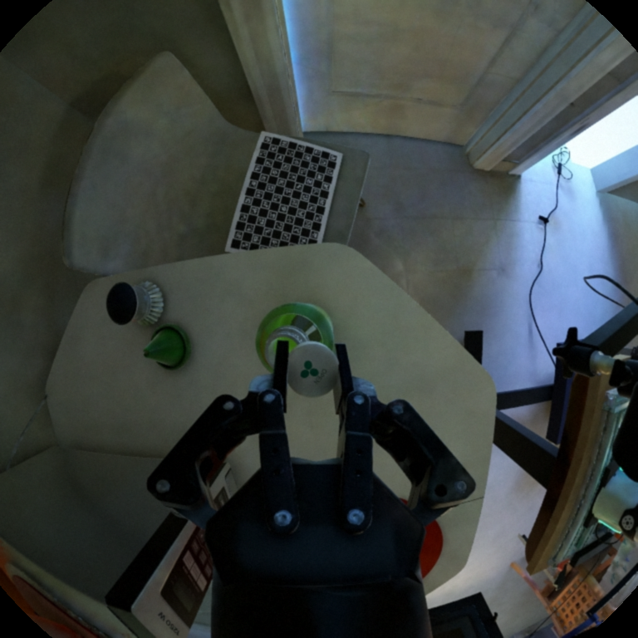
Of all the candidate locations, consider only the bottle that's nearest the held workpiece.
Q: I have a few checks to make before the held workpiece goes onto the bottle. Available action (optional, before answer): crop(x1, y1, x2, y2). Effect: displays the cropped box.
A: crop(230, 290, 390, 450)
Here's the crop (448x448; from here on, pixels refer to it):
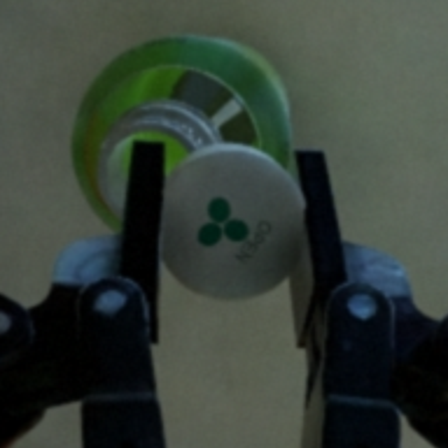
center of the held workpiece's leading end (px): (226, 213)
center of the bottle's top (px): (150, 176)
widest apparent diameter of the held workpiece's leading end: 142 px
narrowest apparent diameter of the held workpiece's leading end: 138 px
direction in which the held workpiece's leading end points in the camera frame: [-0.09, 0.00, 1.00]
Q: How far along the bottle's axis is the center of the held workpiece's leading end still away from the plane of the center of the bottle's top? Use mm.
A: Can't tell exactly when looking along the axis: about 6 to 25 mm. A side view would settle it.
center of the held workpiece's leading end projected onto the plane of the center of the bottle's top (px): (230, 202)
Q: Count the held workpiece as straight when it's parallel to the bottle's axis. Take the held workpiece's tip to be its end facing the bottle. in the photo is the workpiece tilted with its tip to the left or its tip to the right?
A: left
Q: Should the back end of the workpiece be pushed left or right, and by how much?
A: Left, 7°
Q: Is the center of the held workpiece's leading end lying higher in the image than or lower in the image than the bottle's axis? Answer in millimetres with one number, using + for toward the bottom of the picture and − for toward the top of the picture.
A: 6
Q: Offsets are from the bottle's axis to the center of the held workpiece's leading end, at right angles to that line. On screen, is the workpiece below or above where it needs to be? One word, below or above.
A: below
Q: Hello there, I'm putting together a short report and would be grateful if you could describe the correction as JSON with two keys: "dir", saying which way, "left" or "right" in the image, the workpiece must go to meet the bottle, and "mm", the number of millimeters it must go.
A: {"dir": "left", "mm": 18}
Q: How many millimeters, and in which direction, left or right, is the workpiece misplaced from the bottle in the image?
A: 18 mm, right
